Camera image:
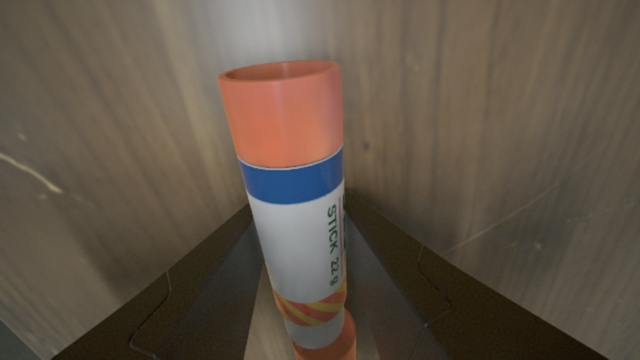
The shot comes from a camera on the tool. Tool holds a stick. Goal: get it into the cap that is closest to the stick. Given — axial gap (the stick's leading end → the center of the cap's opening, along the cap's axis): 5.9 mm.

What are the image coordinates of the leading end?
[314, 317]
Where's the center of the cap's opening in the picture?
[323, 328]
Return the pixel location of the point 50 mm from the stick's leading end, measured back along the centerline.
[302, 227]
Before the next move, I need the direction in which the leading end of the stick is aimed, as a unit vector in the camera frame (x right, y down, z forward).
[0.07, 0.85, 0.53]
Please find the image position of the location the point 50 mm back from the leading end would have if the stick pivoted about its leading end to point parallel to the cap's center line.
[302, 218]
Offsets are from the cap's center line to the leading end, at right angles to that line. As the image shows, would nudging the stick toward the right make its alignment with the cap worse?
No
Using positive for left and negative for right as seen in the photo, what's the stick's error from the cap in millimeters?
+3.0 mm
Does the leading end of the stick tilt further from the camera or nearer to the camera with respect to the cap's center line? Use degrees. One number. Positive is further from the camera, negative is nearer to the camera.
5
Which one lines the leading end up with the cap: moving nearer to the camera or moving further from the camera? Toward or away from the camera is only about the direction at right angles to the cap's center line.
Nearer
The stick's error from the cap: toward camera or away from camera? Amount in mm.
Away from camera, 1.6 mm.
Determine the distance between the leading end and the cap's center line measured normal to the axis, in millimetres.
3.4 mm
